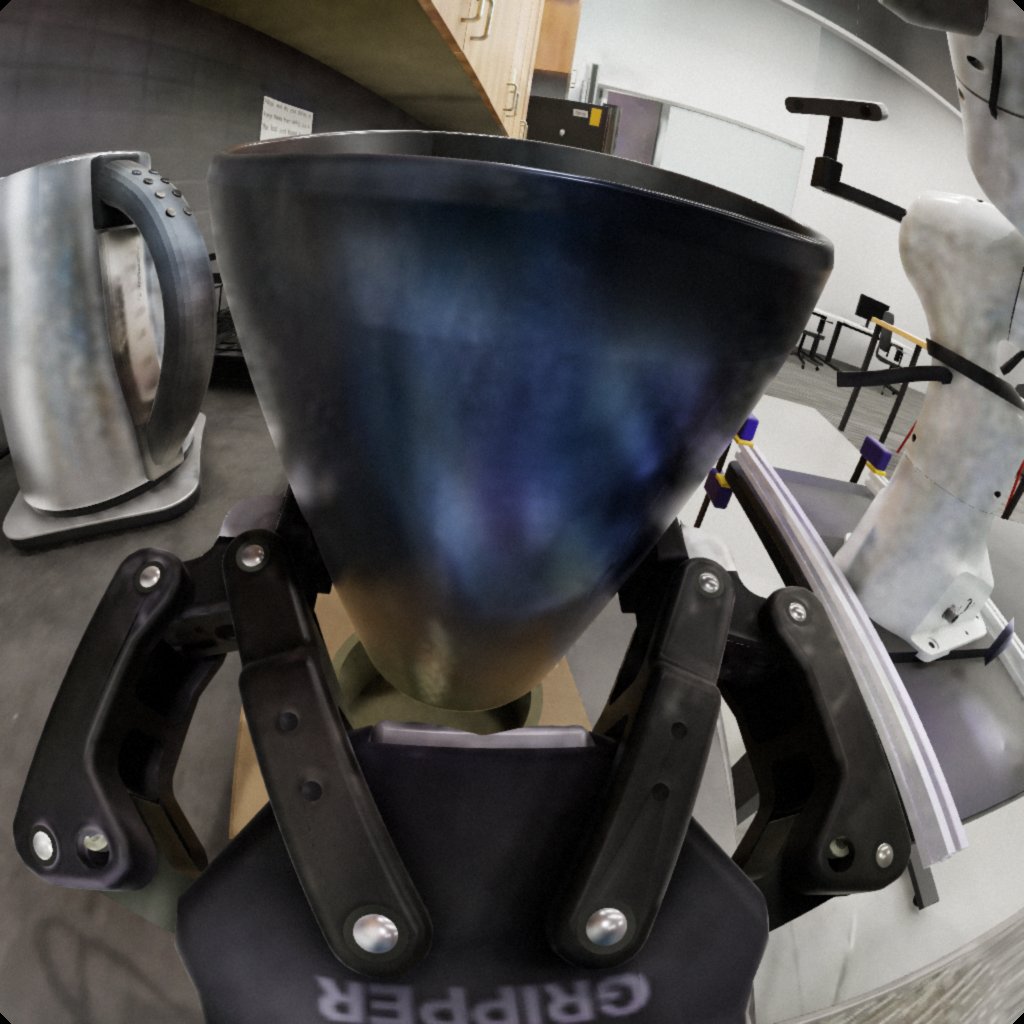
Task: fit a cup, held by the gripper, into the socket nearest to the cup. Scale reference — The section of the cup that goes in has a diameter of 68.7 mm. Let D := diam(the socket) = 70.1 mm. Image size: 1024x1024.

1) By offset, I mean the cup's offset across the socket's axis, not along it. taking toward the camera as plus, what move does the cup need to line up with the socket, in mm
-0.9 mm

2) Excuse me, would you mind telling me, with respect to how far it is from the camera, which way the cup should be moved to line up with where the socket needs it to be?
Farther from the camera

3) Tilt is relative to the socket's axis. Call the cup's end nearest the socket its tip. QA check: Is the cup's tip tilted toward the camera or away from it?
The tip is tilted 9.9° away from the camera.

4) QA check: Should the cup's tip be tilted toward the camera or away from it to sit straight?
The tip should be tilted 9.9° toward the camera.
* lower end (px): (461, 623)
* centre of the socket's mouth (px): (434, 685)
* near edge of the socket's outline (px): (428, 772)
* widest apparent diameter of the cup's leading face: 194 px
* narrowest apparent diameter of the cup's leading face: 162 px
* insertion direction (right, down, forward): [-0.13, 0.81, 0.57]
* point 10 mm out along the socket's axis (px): (434, 668)
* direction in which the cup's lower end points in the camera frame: [-0.14, 0.70, 0.70]
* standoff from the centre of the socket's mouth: 35.5 mm
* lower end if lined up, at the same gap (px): (435, 619)
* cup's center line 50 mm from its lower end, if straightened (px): (475, 484)
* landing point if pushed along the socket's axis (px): (456, 688)
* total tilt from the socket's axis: 9.9°
